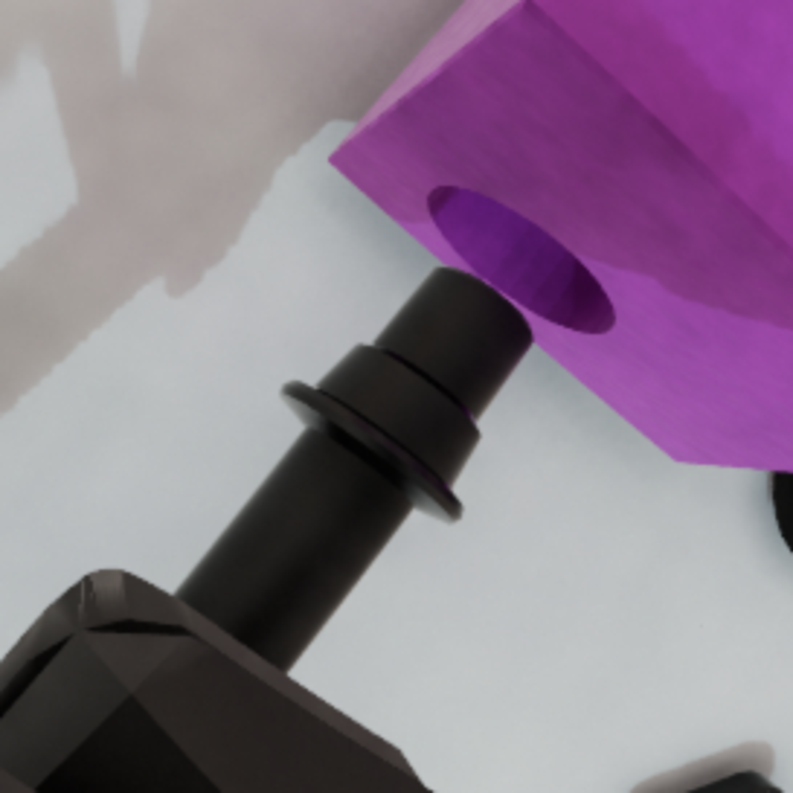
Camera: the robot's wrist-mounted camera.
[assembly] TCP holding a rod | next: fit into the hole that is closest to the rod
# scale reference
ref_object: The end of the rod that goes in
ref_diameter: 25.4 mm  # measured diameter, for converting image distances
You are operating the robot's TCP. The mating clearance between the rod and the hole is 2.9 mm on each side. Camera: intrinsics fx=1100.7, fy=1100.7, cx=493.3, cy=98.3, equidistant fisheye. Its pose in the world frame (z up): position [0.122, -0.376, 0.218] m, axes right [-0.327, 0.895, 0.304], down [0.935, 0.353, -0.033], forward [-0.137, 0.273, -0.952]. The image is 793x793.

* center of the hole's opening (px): [519, 263]

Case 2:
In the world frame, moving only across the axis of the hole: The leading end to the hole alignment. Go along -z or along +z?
-z
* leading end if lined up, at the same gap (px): [466, 333]
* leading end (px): [484, 302]

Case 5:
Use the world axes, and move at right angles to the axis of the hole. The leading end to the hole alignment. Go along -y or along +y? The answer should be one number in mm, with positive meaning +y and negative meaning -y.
4.3

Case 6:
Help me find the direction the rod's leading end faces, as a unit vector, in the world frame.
[-0.90, 0.38, -0.21]
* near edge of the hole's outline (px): [543, 230]
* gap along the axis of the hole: 12.5 mm

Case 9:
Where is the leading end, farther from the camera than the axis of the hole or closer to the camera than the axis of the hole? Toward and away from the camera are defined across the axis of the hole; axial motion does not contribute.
closer

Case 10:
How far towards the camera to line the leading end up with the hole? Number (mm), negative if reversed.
-17.0

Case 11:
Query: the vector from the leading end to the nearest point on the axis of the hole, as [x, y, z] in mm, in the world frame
[5.4, 4.3, -15.5]
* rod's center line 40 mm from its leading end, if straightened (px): [276, 571]
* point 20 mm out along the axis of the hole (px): [433, 376]
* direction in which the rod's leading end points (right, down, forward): [0.57, -0.70, 0.42]
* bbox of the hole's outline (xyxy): [427, 186, 614, 334]
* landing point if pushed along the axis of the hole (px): [543, 224]

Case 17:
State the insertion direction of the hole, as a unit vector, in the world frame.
[-0.90, 0.38, -0.21]
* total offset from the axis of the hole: 17.0 mm
